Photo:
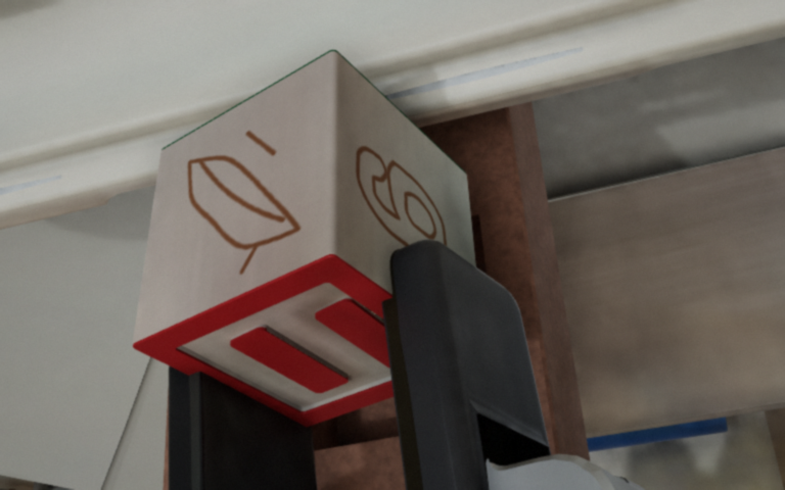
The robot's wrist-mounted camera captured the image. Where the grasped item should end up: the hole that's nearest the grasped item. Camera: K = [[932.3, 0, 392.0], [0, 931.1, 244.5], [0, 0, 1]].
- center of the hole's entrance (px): [387, 331]
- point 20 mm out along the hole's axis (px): [336, 285]
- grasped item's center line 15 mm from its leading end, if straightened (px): [340, 256]
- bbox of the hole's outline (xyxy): [290, 214, 504, 454]
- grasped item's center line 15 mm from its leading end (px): [315, 251]
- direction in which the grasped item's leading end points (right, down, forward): [0.59, 0.45, 0.67]
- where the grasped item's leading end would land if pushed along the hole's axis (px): [438, 352]
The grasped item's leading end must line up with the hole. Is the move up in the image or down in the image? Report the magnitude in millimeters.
5 mm up
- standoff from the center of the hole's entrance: 22 mm
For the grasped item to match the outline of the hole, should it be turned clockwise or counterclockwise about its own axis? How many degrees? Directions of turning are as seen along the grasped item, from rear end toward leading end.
2 degrees clockwise
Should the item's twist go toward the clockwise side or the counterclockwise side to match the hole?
clockwise
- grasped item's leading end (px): [385, 300]
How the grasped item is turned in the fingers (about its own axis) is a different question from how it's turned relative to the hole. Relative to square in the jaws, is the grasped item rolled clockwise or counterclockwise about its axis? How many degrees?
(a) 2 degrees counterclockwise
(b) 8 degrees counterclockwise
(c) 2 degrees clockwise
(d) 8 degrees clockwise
c
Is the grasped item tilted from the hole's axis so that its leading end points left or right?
right
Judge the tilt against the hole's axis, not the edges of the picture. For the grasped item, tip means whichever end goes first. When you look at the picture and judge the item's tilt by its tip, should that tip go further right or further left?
The tip should go further left.
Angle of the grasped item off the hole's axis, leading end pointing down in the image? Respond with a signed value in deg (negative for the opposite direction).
+6
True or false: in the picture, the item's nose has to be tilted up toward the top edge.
True
